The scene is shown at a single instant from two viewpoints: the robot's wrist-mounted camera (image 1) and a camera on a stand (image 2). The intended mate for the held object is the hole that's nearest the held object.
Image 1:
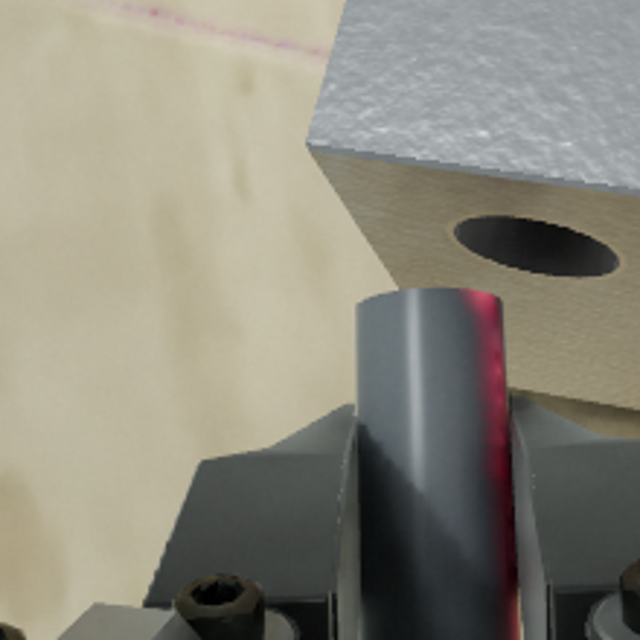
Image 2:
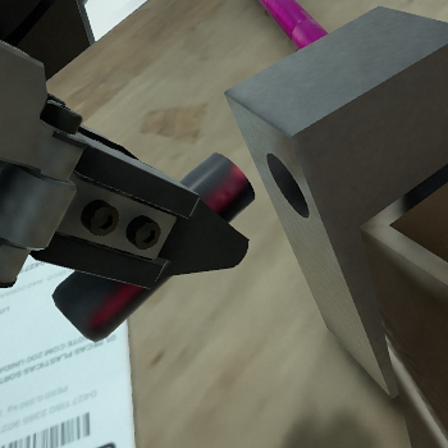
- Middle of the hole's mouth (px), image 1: [535, 248]
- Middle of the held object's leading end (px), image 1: [428, 306]
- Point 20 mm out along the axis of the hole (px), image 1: [499, 434]
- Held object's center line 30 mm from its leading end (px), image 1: [438, 620]
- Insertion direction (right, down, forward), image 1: [0.21, -0.88, 0.42]
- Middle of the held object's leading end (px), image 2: [232, 177]
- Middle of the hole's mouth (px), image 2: [287, 185]
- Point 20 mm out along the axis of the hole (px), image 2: [215, 229]
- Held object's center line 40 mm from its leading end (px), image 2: [103, 292]
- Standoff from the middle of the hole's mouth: 9.4 mm
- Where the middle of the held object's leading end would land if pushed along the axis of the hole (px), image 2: [264, 158]
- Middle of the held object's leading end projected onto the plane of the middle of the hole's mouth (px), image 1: [448, 221]
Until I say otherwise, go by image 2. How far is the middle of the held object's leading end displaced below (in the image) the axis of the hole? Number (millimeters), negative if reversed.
-8.6
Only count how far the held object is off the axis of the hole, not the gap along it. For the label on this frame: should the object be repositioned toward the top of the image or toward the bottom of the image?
Bottom
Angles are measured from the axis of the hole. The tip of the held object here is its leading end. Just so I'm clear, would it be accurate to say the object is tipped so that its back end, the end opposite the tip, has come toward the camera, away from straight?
Yes
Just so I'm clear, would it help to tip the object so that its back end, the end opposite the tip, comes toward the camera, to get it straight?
No
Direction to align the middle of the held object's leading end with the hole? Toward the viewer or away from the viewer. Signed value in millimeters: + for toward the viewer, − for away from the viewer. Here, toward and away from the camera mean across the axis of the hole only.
5.2
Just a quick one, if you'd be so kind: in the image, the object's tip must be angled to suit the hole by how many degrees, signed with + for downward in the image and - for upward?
+11°
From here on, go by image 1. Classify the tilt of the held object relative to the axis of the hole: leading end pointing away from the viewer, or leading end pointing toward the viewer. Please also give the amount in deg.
Toward, 1°
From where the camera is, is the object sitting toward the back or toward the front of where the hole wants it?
front
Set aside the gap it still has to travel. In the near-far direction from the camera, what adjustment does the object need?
Move it farther from the camera.
